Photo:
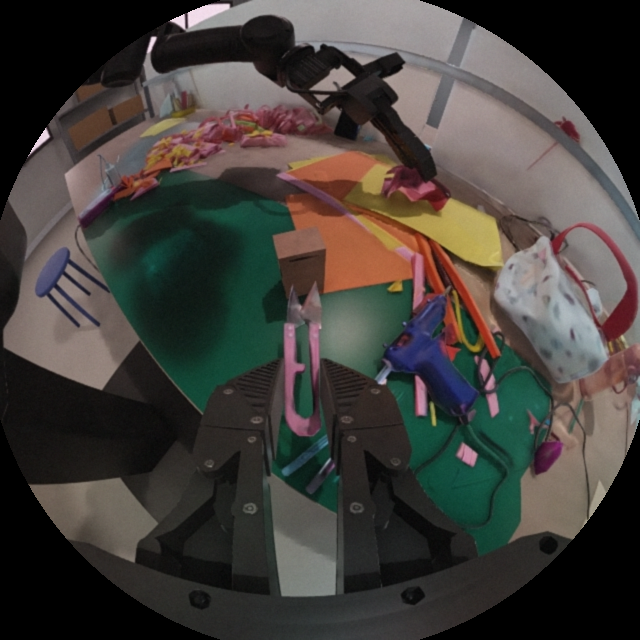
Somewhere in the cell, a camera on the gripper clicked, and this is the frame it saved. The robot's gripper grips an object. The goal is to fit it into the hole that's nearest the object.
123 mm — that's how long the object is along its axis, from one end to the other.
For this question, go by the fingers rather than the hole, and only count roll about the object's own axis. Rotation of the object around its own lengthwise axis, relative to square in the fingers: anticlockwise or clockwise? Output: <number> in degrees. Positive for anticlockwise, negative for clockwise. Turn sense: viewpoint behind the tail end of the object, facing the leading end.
6
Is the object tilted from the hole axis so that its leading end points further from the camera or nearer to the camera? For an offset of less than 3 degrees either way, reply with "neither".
Further
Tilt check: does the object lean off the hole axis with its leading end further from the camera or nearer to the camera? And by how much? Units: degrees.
Further, 9 degrees
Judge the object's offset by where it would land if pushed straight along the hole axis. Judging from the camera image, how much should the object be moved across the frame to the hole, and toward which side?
6.1 mm toward the right
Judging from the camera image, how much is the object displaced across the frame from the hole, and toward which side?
6.1 mm toward the left
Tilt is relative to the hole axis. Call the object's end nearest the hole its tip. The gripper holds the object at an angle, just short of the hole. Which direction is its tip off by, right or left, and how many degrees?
Right, 13 degrees
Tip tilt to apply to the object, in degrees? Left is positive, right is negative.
+13°
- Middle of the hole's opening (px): (303, 258)
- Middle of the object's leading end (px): (304, 281)
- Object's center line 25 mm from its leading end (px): (304, 305)
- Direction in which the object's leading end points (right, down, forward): [-0.04, -0.85, 0.52]
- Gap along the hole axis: 24.4 mm
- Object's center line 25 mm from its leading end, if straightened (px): (311, 306)
